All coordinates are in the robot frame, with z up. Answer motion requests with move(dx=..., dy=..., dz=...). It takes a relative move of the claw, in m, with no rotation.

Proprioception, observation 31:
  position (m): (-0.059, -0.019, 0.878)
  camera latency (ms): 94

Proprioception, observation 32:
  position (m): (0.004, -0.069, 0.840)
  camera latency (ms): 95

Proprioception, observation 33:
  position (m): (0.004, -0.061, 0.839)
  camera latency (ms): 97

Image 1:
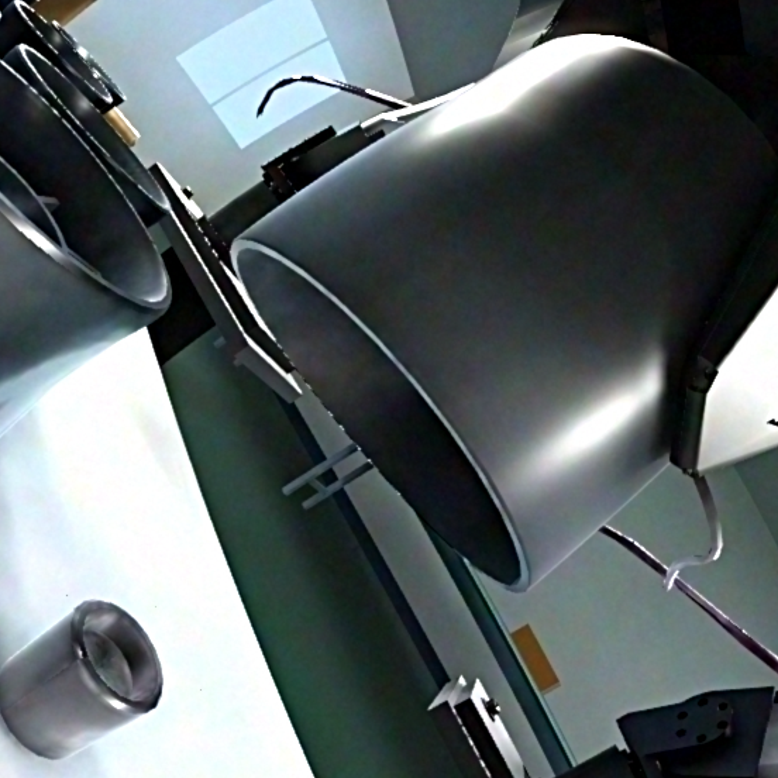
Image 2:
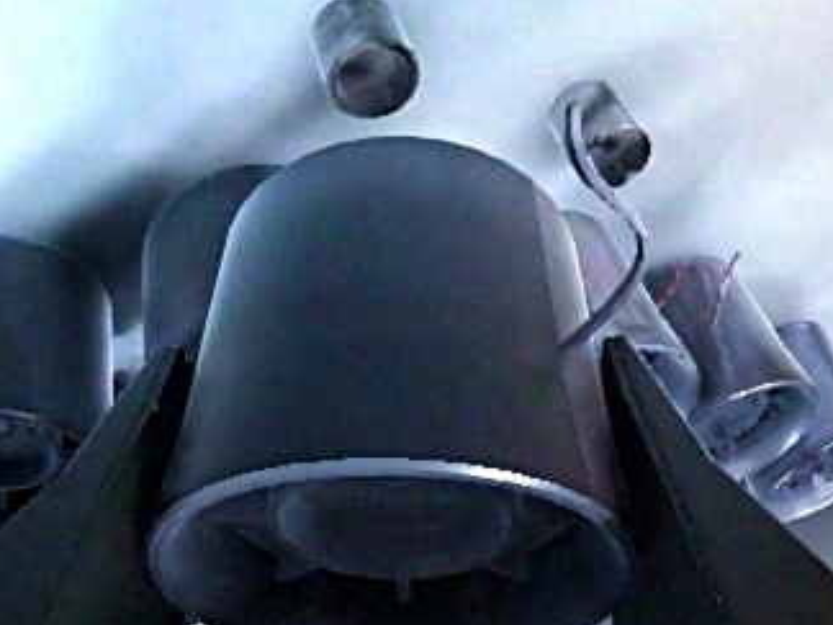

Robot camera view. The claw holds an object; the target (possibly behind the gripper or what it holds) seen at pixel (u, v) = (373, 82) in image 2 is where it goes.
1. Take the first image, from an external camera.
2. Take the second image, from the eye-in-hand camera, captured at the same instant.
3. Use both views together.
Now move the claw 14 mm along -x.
move(dx=-0.014, dy=0.000, dz=0.000)
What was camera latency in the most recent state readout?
97 ms
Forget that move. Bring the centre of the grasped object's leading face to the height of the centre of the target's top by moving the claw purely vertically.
move(dx=0.000, dy=0.000, dz=-0.045)
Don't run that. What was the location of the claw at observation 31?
(-0.059, -0.019, 0.878)
